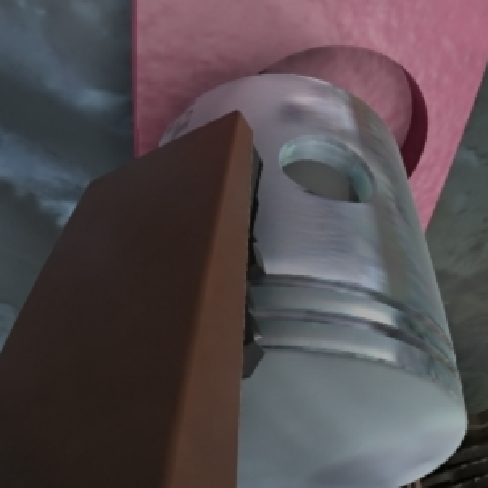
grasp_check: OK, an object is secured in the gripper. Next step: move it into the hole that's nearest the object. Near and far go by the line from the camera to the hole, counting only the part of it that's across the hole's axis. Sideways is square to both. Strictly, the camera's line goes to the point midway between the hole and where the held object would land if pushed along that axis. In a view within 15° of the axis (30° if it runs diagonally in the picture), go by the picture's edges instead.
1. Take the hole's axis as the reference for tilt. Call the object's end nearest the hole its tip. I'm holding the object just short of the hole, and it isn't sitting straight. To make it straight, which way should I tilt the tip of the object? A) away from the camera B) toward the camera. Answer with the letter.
B

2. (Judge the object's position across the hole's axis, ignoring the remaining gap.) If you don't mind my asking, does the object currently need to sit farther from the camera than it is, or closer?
farther

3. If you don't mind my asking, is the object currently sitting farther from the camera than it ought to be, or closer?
closer

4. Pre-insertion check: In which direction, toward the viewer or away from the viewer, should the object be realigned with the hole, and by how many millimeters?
Away from the viewer, 6 mm

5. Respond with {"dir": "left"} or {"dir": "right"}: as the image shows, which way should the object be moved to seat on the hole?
{"dir": "right"}

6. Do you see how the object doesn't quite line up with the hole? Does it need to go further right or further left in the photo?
It needs to go further right.

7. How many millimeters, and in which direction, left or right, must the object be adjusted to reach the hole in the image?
14 mm, right

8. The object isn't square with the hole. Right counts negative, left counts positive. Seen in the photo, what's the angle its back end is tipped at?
12°
